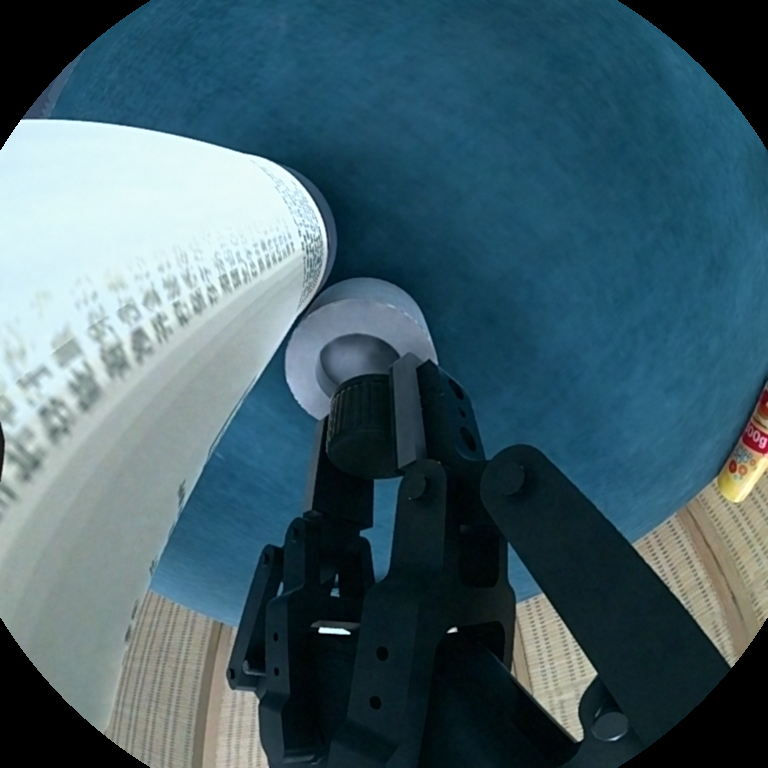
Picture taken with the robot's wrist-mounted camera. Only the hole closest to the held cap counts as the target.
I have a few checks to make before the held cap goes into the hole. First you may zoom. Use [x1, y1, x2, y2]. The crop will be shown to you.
[230, 280, 470, 520]
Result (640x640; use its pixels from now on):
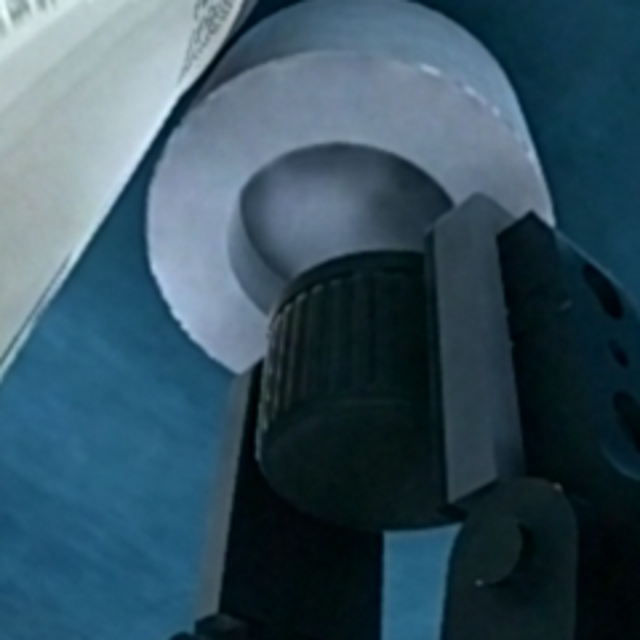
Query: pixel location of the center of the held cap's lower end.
[393, 338]
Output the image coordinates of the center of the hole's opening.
[346, 252]
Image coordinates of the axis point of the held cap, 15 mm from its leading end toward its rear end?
[394, 439]
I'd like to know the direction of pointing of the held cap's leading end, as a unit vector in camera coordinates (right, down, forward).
[-0.02, -0.70, 0.71]
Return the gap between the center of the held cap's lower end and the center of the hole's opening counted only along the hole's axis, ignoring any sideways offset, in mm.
13 mm
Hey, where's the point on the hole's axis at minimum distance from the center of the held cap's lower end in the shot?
[340, 306]
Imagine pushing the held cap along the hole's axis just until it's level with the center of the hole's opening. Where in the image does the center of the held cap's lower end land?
[394, 282]
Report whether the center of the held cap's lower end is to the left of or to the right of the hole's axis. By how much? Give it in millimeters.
Right, 7 mm
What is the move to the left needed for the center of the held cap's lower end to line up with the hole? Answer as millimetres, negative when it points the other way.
7
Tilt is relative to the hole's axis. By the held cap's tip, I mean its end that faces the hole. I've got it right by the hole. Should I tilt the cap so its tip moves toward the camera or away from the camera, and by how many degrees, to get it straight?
Tip away from the camera, 12°
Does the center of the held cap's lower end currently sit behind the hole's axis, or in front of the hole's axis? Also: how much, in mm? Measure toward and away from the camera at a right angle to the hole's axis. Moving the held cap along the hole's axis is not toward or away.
Behind, 4 mm
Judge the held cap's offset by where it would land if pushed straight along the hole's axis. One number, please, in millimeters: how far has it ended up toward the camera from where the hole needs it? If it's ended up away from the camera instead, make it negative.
-4 mm
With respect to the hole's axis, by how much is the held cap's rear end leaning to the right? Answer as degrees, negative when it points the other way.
2
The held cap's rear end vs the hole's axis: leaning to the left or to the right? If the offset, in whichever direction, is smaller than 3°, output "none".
none
